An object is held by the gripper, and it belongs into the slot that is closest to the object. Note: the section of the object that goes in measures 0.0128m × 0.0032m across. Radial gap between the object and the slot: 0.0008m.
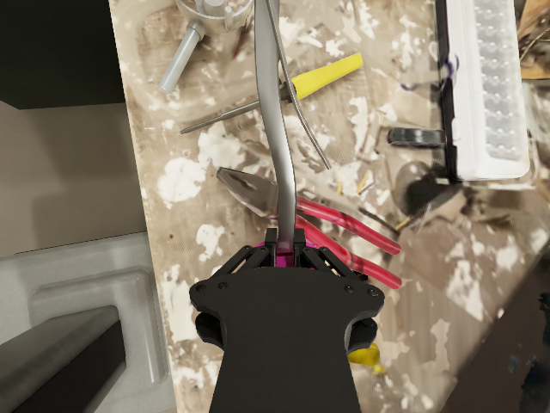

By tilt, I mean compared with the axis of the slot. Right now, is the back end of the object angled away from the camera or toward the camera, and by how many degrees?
Toward the camera, 7 degrees

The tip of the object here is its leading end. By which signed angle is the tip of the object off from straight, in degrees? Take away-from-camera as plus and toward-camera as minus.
+7°

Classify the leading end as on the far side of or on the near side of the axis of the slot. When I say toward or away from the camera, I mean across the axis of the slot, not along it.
Near side

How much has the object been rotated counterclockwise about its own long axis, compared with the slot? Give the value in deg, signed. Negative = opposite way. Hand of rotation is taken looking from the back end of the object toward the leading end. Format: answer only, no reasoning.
-14

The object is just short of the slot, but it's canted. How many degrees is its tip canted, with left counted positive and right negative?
-3°

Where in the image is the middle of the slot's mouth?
(285, 254)

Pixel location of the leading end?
(285, 250)

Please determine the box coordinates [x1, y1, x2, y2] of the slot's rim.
[276, 252, 294, 256]

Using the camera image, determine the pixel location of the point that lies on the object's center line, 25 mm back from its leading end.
(283, 221)

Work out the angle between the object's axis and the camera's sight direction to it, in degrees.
52

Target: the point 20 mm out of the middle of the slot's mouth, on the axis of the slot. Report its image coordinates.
(285, 230)

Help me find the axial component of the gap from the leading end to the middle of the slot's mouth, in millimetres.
5

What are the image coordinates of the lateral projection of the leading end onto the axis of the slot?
(285, 248)

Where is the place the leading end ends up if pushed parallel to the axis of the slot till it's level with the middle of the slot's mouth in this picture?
(285, 257)

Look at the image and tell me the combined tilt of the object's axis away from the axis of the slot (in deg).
8
